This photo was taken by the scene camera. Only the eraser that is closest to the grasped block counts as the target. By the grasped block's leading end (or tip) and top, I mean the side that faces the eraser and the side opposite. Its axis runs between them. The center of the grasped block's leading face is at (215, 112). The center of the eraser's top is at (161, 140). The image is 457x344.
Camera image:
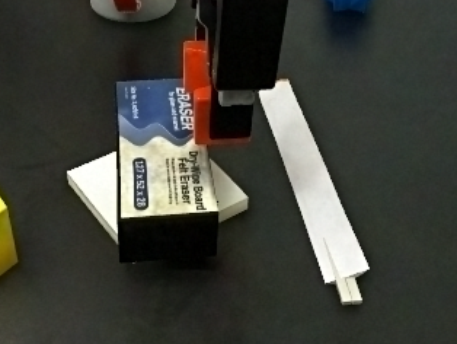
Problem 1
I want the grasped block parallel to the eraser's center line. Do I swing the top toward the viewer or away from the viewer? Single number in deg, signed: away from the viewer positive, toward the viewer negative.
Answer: -1
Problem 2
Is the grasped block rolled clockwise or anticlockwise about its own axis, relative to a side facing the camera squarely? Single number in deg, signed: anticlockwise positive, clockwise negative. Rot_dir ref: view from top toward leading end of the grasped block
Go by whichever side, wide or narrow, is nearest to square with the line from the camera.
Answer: 9
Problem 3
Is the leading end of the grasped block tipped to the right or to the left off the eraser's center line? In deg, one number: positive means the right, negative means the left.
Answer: -1
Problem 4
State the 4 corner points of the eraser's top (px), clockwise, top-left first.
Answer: (114, 81), (195, 77), (221, 215), (117, 223)
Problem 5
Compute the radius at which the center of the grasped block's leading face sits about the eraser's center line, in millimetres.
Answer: 30.0
